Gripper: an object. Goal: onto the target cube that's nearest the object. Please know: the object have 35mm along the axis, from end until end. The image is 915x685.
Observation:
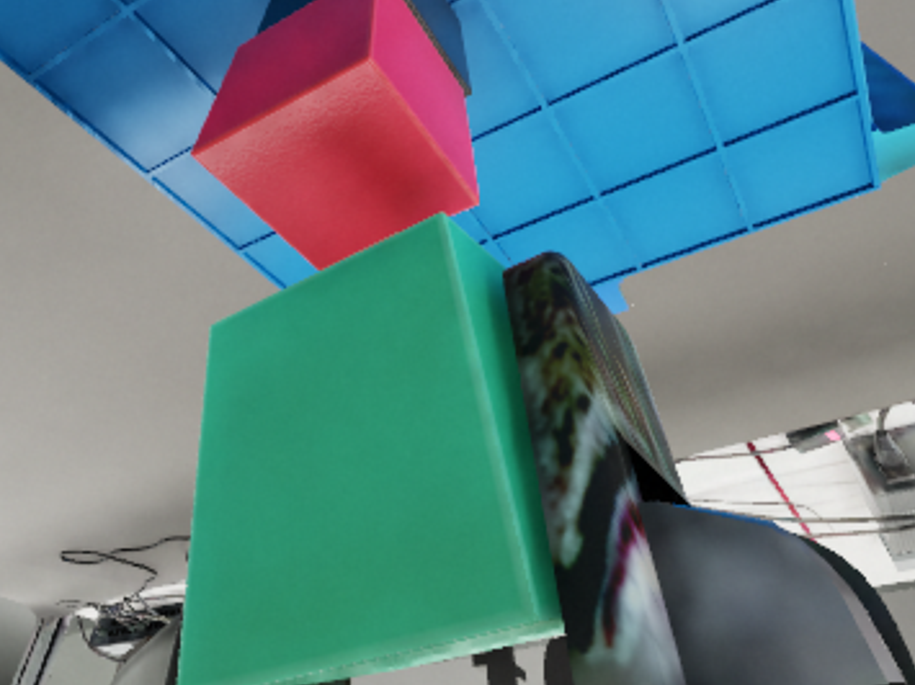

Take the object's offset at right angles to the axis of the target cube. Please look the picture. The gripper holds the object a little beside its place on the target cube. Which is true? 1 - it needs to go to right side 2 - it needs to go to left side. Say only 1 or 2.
2

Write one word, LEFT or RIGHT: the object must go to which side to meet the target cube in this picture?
LEFT

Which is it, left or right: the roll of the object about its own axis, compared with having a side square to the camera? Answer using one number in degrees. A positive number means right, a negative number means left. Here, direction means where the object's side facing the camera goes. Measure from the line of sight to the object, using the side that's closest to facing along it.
-30

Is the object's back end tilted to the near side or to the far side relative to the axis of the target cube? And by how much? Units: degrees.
Far side, 8 deg

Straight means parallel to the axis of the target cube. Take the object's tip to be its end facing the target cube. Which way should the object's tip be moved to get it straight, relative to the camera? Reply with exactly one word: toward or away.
away

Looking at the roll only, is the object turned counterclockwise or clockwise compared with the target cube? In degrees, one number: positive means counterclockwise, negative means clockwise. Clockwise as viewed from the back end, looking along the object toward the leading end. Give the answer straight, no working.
+2

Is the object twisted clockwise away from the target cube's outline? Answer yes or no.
No

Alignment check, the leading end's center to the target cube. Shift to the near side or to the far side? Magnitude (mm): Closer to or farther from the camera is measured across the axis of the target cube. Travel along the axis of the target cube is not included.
Near side, 3 mm

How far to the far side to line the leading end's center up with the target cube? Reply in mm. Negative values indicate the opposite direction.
-3

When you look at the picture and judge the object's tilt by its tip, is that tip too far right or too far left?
The tip is too far left.

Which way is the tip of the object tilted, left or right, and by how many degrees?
Left, 9 degrees

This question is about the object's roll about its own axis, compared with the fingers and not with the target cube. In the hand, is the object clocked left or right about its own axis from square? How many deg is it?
Right, 1 deg

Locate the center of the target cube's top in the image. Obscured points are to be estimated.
(340, 180)

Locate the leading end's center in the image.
(396, 317)

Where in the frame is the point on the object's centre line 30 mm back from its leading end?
(435, 589)

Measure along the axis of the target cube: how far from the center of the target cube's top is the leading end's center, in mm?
24 mm

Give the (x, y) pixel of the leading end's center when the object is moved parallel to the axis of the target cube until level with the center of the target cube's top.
(397, 196)
